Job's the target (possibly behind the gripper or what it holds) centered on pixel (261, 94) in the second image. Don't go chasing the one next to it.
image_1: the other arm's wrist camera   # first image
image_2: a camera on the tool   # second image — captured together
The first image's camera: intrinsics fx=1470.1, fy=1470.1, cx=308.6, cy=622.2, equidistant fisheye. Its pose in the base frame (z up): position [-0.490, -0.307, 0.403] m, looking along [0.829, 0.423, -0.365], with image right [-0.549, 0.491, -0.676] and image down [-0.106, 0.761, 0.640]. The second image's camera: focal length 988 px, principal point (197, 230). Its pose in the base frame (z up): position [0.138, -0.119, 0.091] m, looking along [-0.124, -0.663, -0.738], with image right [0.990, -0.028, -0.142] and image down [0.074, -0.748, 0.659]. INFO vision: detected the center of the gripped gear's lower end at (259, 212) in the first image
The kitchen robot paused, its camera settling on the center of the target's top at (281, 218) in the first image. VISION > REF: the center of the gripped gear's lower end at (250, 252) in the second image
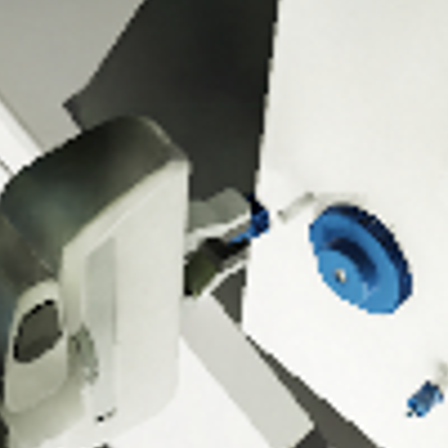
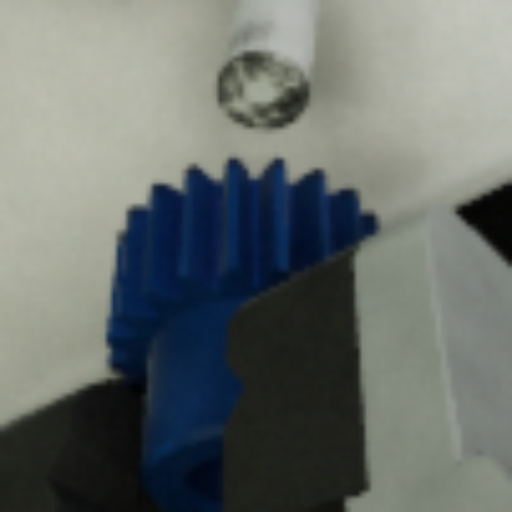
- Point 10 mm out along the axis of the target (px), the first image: (267, 229)
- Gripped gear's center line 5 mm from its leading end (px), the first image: (251, 216)
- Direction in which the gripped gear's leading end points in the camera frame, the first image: [0.78, -0.53, 0.33]
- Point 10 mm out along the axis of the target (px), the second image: (249, 169)
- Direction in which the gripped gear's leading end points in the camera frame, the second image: [0.03, -0.75, 0.66]
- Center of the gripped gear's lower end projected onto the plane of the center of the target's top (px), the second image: (260, 183)
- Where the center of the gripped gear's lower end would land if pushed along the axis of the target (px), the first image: (272, 203)
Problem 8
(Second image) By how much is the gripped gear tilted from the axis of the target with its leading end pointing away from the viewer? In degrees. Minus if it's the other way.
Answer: -6
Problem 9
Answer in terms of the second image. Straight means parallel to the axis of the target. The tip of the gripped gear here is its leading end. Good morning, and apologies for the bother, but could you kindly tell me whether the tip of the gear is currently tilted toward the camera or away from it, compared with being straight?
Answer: Toward
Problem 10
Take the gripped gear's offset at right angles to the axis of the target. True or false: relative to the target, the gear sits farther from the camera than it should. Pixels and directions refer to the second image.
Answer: True
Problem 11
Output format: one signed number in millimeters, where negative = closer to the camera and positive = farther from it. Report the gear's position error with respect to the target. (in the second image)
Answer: 9.3
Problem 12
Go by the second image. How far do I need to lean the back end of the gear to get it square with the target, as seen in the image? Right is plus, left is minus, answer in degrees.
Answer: -7°
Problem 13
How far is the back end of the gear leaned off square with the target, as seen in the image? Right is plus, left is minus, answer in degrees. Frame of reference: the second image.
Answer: 7°
